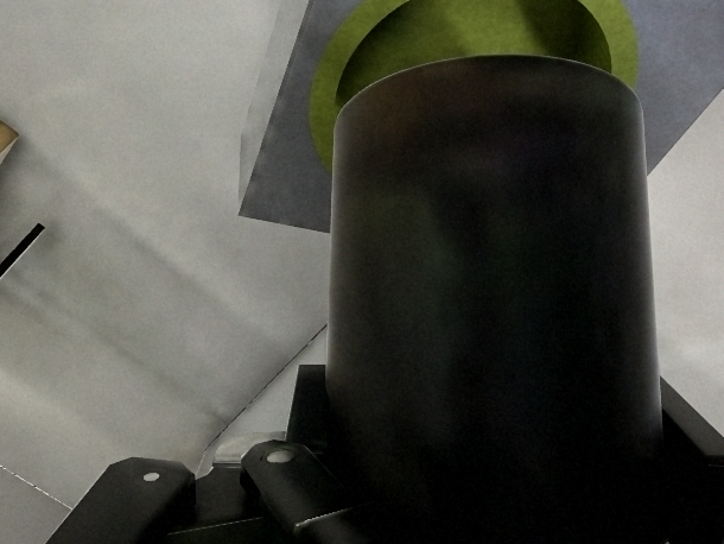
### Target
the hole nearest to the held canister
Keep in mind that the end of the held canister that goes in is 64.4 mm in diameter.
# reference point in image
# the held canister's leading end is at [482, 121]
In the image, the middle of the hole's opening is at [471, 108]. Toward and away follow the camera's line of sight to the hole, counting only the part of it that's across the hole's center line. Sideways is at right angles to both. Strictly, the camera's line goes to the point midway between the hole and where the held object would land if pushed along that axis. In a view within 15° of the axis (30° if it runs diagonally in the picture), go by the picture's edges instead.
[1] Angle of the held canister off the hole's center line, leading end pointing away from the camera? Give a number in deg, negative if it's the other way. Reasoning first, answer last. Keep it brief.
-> If it were straight, the held canister would be seen about 40° from end-on
It's seen about 67° from end-on
Its tail end leans 67 - 40 = 27° away from the camera, so its leading end points toward the camera
Answer: -27
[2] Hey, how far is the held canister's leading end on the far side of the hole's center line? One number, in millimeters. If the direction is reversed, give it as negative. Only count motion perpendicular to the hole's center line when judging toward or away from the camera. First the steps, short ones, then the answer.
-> Leading end at [482, 121], hole at [471, 108]
Gap along the axis ≈ 15.4 mm
Pushed straight in, it lands at [469, 79]
Its miss has a component of 27.9 px toward the camera
Scale that way ≈ 3.46 px/mm
Offset = 27.9 / 3.46 = 8.1 mm
Answer: -8.1
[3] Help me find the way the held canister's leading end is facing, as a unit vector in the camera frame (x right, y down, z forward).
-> [0.02, -0.98, 0.18]
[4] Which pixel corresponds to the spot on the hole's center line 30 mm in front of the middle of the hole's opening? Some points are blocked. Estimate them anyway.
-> [495, 196]
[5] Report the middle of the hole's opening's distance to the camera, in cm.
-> 18.1 cm
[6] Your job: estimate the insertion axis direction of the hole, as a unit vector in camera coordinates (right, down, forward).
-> [-0.06, -0.77, 0.63]
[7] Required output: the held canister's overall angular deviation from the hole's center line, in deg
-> 29°
